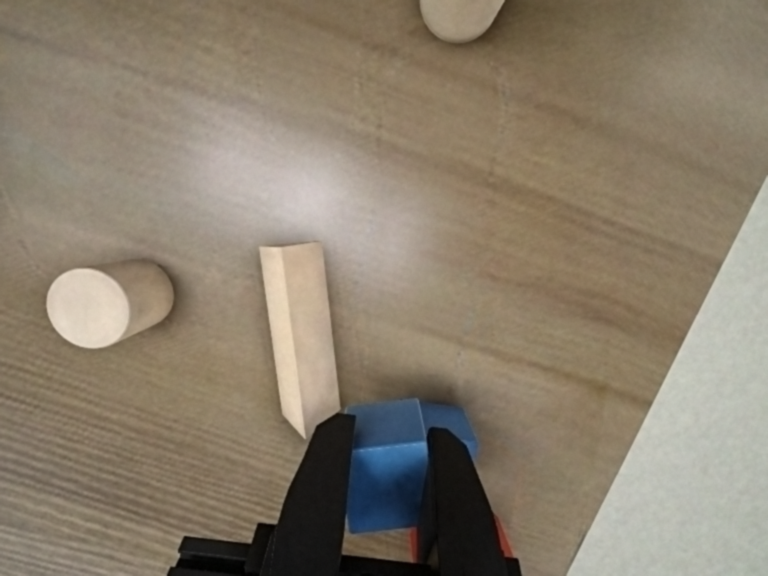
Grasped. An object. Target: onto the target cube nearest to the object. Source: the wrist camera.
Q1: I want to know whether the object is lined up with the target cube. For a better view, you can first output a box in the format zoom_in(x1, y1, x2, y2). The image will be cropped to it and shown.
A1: zoom_in(250, 280, 530, 560)
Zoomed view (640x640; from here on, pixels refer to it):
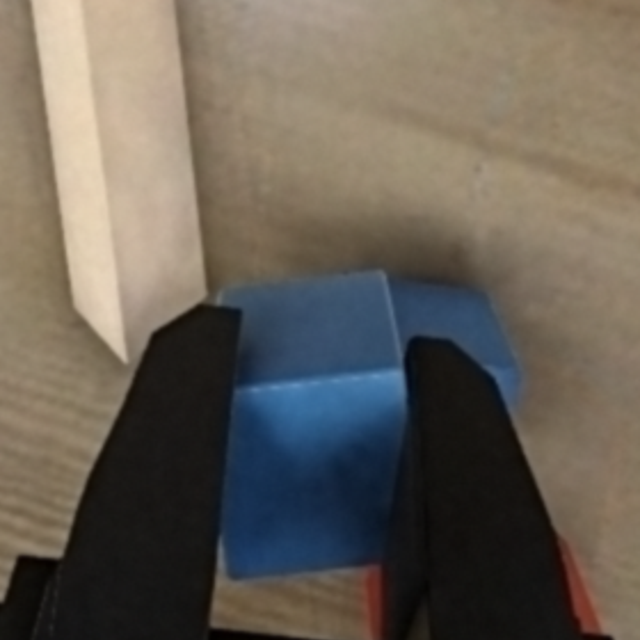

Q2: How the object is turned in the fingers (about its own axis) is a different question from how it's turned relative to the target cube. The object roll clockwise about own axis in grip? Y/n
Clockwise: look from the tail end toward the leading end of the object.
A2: no

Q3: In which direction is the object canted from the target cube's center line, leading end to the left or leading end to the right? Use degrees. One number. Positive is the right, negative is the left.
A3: 0

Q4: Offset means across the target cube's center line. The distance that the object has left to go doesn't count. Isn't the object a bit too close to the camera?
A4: Yes

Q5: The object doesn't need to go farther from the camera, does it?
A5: Yes, it does.

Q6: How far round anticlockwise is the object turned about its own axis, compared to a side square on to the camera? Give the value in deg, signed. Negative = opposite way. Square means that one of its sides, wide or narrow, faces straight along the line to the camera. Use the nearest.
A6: 6

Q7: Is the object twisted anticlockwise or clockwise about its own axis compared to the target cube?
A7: anticlockwise

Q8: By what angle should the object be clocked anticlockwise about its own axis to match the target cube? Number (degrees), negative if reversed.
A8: -16
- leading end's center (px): (311, 358)
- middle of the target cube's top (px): (422, 440)
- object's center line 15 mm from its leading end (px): (312, 412)
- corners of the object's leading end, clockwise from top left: (218, 287), (384, 267), (402, 427), (241, 445)
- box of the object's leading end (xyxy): [218, 267, 402, 445]
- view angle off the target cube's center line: 35°
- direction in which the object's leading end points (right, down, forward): [0.00, -0.17, 0.99]

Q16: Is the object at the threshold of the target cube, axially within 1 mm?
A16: yes
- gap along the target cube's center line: 0.8 mm
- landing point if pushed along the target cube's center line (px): (311, 355)
